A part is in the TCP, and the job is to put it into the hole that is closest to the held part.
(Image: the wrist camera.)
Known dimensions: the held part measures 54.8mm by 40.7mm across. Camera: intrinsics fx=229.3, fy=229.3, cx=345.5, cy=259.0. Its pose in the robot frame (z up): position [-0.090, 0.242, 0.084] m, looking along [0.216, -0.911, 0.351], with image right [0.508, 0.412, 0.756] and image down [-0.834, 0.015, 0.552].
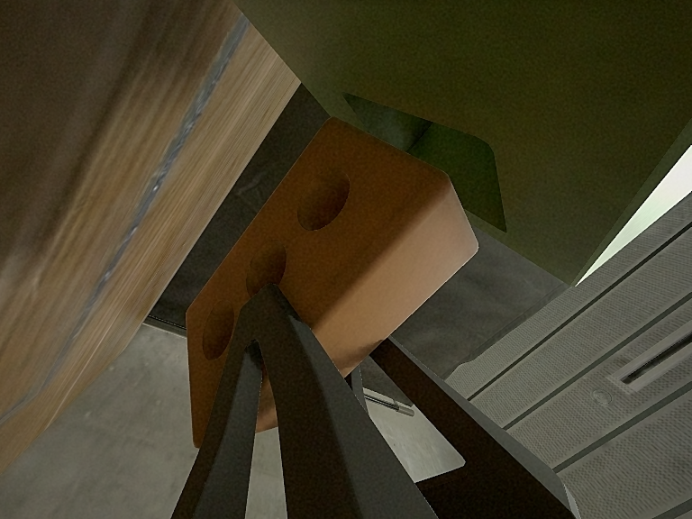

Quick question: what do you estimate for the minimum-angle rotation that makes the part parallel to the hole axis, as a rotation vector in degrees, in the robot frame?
[0, 1, 0]
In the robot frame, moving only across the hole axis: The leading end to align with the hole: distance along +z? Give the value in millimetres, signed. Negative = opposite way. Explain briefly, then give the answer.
Move right ≈ 0.6 mm, along [-0.15, 0.29, 0.94]
Move to the far side ≈ 3.8 mm, along [0.43, -0.84, 0.33]
z: 0.6 × 0.94 + 3.8 × 0.33 = 1.8 mm
Answer: 1.8
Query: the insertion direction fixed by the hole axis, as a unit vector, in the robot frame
[0.89, 0.46, 0.00]
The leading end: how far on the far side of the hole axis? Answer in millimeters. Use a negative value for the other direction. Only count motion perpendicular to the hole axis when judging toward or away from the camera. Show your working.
Leading end at [405, 176], hole at [421, 160]
Gap along the axis ≈ 7.7 mm
Pushed straight in, it lands at [422, 157]
Its miss has a component of 3.6 px to the near side
Scale that way ≈ 0.94 px/mm
Offset = 3.6 / 0.94 = 3.8 mm
Answer: -3.8
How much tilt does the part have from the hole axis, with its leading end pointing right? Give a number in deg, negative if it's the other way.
1
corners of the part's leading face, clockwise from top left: [331, 111], [453, 171], [482, 244], [386, 178]
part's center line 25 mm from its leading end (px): [355, 233]
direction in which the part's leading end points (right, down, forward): [0.65, -0.73, -0.22]
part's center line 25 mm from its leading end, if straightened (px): [356, 234]
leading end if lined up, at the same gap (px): [405, 179]
